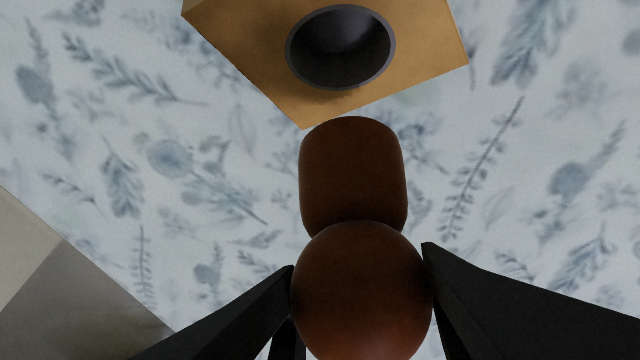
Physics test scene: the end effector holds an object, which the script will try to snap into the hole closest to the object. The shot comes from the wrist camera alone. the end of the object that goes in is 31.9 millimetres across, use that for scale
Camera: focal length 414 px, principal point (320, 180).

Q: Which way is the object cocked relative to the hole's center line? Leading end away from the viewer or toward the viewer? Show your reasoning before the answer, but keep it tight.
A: If it were straight, the object would be seen about 55° from end-on
It's seen about 53° from end-on
Its back end leans 55 - 53 = 2° toward the viewer, so its leading end points away from the viewer
So: Away
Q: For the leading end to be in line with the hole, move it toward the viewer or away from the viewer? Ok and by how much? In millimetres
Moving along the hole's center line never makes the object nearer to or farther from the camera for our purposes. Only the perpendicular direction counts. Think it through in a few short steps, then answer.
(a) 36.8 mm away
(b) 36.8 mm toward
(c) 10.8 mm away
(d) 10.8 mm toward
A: Leading end at (348, 145), hole at (340, 52)
Gap along the axis ≈ 30.0 mm
Pushed straight in, it lands at (342, 75)
Its miss has a component of 23.5 px away from the viewer
Scale that way ≈ 2.17 px/mm
Offset = 23.5 / 2.17 = 10.8 mm
So: d
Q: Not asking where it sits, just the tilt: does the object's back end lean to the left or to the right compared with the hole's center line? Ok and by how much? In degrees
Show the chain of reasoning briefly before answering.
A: Leading end at (348, 145)
50 mm back along its center line: (361, 303)
If it were straight, that would be at (364, 305)
The difference has a component of 2.6 px to the left
At about 3.96 px/mm, that's 2.6 / 3.96 = 0.7 mm
Its back end leans asin(0.7 / 50) = 1° that way, so its leading end points to the right
So: 1 degree left
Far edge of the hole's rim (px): (343, 87)
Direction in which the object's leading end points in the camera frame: [-0.03, -0.84, 0.54]
